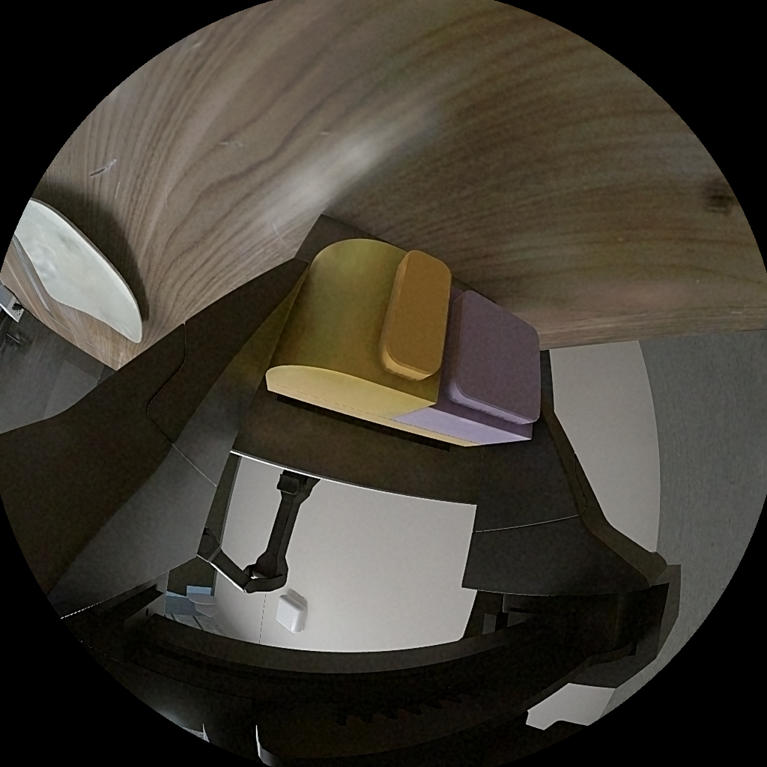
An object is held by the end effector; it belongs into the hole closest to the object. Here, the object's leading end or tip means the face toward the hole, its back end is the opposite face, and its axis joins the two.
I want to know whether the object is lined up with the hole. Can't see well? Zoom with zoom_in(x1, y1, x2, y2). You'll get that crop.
zoom_in(140, 120, 520, 500)
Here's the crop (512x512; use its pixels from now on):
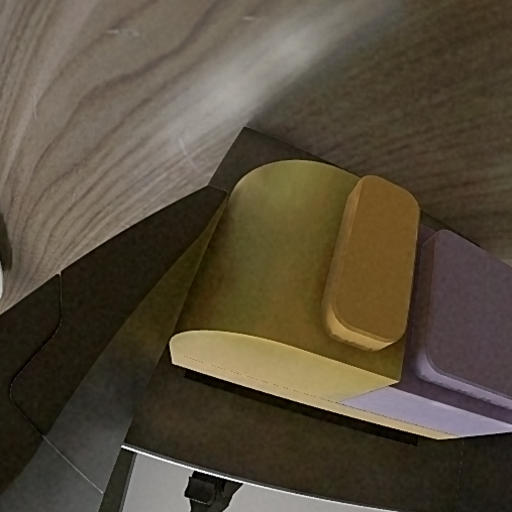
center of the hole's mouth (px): [324, 356]
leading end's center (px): [333, 340]
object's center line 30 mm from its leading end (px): [405, 288]
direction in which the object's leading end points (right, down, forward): [-0.36, 0.24, 0.90]
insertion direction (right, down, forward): [-0.41, 0.29, 0.86]
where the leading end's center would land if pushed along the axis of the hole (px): [313, 355]

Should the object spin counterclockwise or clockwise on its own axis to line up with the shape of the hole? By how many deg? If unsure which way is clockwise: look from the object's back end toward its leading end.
0 degrees

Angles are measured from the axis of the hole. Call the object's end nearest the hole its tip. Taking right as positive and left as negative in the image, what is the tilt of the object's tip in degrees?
3°

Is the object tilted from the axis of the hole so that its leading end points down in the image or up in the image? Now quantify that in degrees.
up, 3 degrees

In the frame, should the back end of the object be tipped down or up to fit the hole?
up
